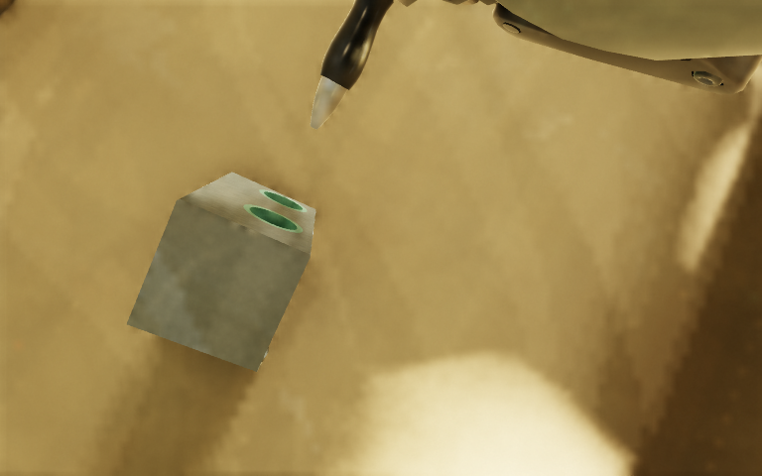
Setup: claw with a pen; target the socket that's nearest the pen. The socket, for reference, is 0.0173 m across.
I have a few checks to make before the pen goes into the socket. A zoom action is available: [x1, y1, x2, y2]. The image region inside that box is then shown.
[160, 10, 440, 290]
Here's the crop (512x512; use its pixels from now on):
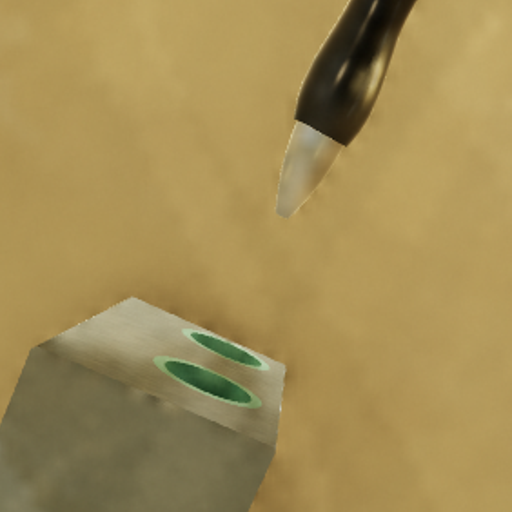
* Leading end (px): (281, 217)
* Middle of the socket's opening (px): (208, 381)
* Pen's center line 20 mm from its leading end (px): (327, 118)
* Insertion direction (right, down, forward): [-0.43, 0.89, 0.16]
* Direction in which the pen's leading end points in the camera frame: [-0.46, 0.87, 0.20]
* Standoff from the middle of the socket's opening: 33 mm
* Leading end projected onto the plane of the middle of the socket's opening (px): (211, 374)

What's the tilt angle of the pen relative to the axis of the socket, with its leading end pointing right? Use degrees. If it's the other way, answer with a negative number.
-1

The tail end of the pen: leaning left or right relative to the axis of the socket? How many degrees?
Right, 1°

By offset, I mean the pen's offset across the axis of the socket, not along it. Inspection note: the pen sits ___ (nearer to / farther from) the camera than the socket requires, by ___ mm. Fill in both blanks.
Farther from, 6 mm
